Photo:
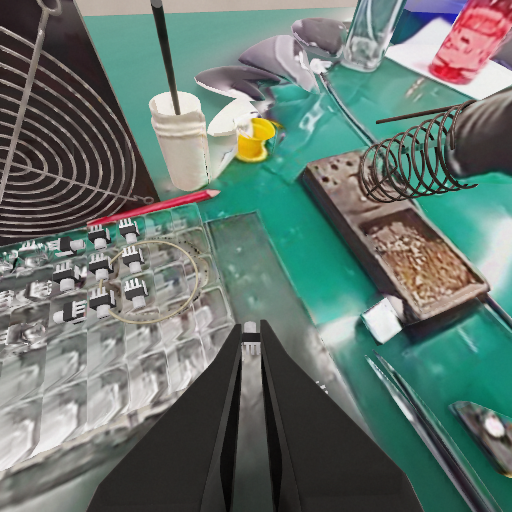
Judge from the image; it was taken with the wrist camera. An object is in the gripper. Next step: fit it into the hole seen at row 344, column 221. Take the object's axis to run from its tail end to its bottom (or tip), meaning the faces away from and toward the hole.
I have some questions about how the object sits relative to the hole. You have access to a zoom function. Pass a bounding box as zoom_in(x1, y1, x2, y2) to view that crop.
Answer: zoom_in(150, 280, 300, 430)
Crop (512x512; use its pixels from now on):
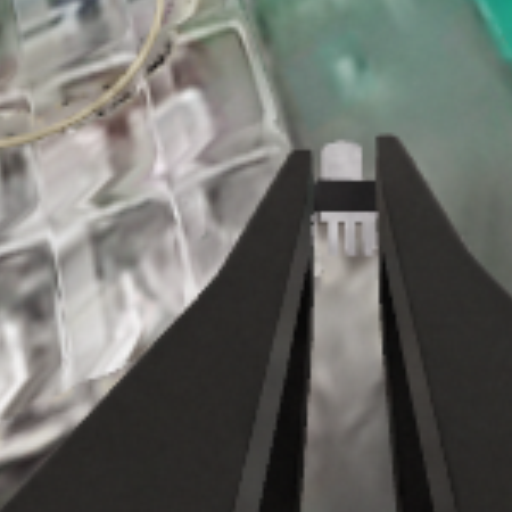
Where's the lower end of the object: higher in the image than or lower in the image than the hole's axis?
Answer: higher
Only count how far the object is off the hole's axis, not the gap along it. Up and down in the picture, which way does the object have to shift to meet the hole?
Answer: Down
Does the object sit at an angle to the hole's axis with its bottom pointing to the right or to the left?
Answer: left
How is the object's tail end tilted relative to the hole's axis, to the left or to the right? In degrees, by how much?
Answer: 11 deg right
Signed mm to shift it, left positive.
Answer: 14.7 mm
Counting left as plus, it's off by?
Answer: -14.7 mm
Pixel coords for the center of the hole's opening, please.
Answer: (244, 219)
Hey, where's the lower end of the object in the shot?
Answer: (336, 208)
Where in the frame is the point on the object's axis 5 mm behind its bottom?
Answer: (343, 201)
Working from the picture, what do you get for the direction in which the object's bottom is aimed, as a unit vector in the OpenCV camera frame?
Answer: [-0.25, 0.52, 0.82]
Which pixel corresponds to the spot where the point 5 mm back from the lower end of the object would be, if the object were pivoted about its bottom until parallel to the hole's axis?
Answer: (337, 202)
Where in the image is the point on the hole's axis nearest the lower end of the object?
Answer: (242, 215)
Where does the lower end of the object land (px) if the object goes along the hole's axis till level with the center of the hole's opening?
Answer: (335, 212)
